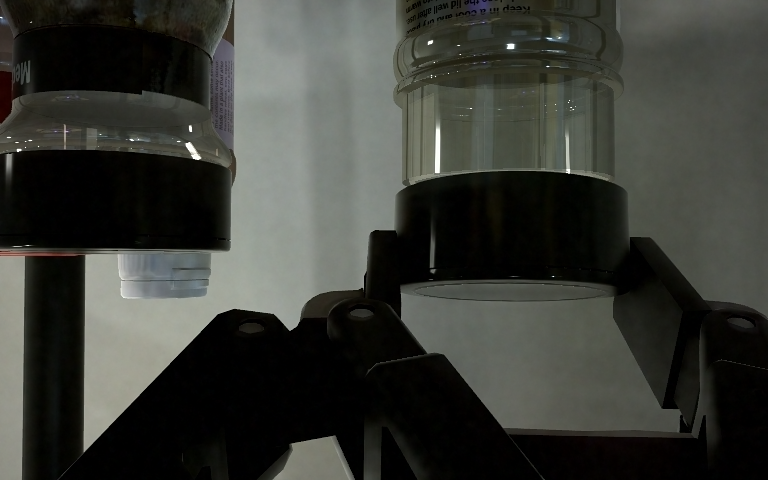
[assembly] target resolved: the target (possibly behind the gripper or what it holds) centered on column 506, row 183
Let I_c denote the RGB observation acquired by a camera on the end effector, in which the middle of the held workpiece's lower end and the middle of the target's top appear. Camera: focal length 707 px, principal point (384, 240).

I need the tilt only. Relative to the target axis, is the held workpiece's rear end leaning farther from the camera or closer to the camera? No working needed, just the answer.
closer
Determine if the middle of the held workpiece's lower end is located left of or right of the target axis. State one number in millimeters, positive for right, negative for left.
0.5
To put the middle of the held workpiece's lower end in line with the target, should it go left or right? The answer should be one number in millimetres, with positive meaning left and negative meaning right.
0.5
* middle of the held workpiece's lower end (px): (508, 200)
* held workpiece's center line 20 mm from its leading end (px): (508, 283)
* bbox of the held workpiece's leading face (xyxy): [394, 170, 627, 221]
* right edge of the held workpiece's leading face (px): (627, 198)
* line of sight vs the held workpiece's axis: 77°
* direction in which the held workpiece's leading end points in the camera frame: [0.03, -0.99, 0.17]
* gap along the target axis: 4.5 mm
